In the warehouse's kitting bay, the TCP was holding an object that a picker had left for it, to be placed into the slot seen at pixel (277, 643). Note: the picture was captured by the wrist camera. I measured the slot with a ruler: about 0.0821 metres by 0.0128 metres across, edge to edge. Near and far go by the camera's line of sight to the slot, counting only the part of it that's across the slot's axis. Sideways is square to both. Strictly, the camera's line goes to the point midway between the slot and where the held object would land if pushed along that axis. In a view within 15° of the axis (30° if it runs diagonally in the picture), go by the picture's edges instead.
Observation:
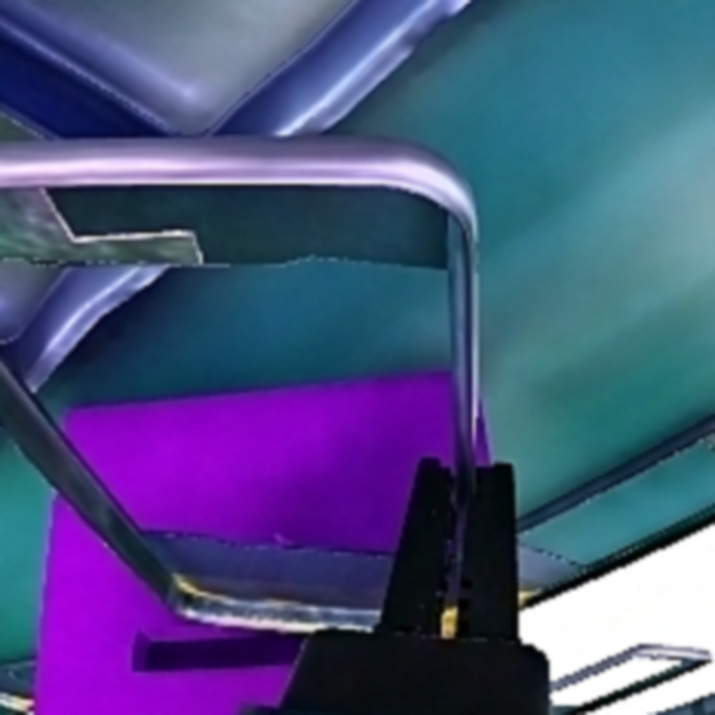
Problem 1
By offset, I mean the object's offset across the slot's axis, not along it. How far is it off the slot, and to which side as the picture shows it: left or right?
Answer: 14 mm to the right

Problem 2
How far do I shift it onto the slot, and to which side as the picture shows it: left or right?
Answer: 14 mm to the left

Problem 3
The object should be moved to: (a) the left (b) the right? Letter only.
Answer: a

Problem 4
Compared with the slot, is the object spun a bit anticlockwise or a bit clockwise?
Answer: clockwise

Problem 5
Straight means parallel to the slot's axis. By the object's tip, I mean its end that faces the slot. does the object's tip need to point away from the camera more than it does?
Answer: no

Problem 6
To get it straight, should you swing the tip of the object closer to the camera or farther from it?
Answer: closer

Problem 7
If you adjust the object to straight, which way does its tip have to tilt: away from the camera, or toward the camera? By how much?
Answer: Toward the camera, 3 degrees
